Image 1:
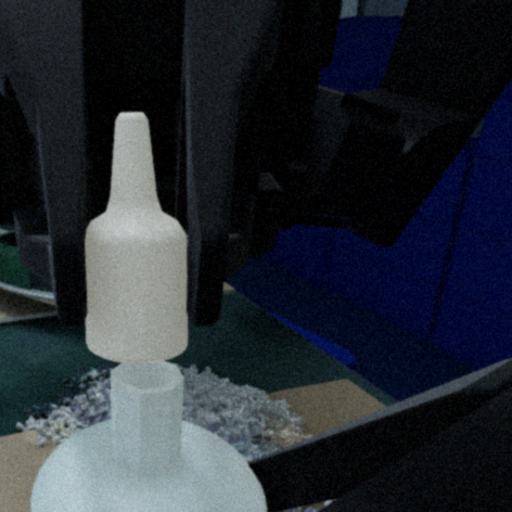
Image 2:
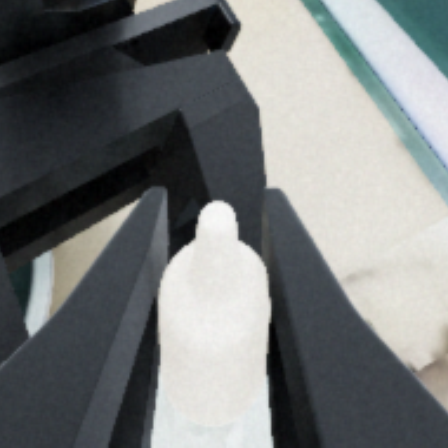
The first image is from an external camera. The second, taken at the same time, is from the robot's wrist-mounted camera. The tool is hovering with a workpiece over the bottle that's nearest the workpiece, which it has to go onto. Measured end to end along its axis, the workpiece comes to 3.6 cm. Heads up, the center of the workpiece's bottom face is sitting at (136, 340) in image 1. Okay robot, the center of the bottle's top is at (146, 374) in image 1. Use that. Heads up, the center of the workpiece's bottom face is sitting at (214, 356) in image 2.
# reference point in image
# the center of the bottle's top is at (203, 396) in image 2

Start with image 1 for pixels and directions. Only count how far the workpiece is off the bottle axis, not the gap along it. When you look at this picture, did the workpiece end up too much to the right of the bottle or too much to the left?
left

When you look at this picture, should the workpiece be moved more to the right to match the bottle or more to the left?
right

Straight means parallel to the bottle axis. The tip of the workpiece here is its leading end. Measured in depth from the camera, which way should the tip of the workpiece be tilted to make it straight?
Away from the camera

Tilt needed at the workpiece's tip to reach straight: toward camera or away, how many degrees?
Away, 2°

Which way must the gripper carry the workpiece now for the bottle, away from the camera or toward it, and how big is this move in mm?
Away from the camera, 1.8 mm.

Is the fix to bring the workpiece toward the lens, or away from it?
Away from the lens, 1.8 mm.
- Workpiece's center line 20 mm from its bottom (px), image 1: (137, 223)
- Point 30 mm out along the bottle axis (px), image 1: (146, 205)
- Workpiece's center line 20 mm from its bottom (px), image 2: (212, 282)
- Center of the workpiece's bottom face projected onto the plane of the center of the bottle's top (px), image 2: (213, 382)
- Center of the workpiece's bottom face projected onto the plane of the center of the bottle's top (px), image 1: (137, 379)
